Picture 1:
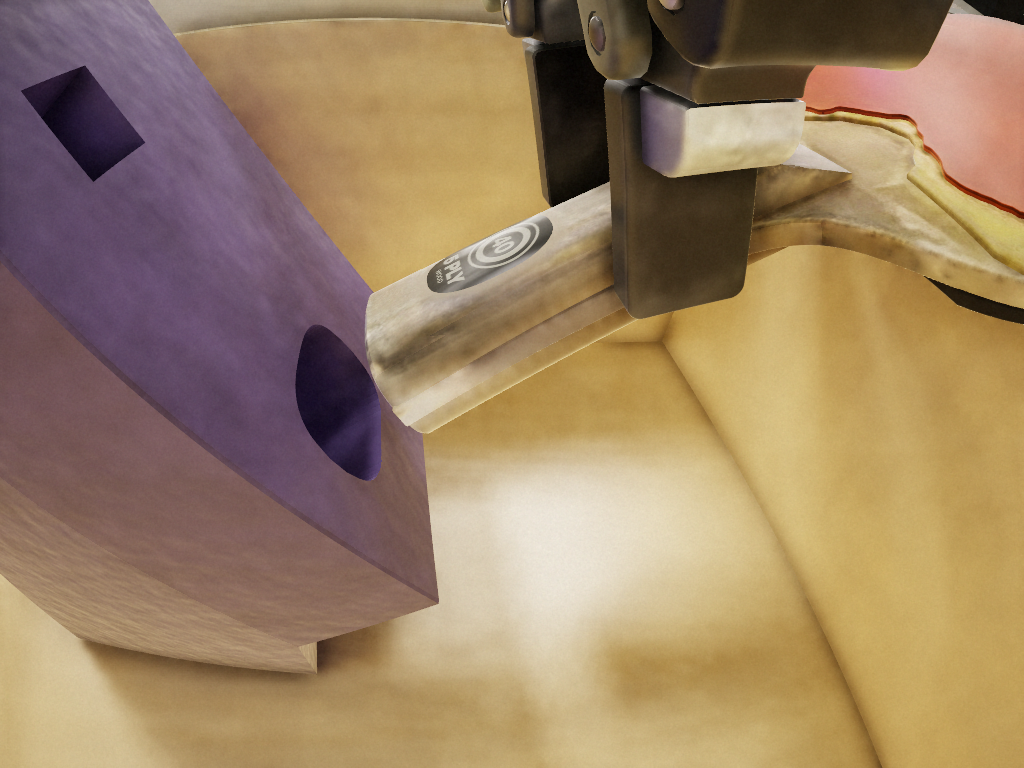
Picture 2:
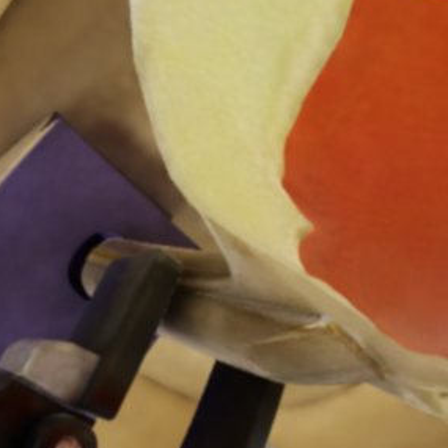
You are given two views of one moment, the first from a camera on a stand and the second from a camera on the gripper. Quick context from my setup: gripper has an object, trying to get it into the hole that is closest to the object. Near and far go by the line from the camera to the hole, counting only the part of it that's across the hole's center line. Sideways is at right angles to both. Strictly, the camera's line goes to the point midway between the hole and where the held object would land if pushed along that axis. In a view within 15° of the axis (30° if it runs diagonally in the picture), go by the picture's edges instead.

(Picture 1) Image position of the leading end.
(393, 364)
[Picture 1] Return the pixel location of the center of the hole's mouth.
(342, 398)
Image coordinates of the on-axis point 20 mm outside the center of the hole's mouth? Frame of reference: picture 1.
(419, 357)
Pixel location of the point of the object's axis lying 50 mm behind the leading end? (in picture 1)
(612, 255)
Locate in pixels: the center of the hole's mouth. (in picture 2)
(112, 275)
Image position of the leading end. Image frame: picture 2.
(122, 280)
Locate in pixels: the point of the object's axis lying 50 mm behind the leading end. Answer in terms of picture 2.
(202, 304)
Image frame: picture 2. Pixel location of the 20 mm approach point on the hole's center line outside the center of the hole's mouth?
(133, 284)
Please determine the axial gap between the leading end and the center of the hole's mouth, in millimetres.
13.8 mm
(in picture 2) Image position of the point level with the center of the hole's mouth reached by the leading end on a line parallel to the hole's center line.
(109, 274)
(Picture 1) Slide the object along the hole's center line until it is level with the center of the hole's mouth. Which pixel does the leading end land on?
(341, 392)
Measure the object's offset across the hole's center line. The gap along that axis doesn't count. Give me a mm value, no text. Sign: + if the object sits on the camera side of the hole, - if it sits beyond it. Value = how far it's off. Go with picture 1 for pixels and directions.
-1.1
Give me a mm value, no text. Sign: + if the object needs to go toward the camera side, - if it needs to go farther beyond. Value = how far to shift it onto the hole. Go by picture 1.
1.1
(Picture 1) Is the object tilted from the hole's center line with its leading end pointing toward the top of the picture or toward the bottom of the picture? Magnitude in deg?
up, 1 deg
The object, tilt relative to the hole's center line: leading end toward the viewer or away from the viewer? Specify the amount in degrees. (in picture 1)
toward, 1 deg
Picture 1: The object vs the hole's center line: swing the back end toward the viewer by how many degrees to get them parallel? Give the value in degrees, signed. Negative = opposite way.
1
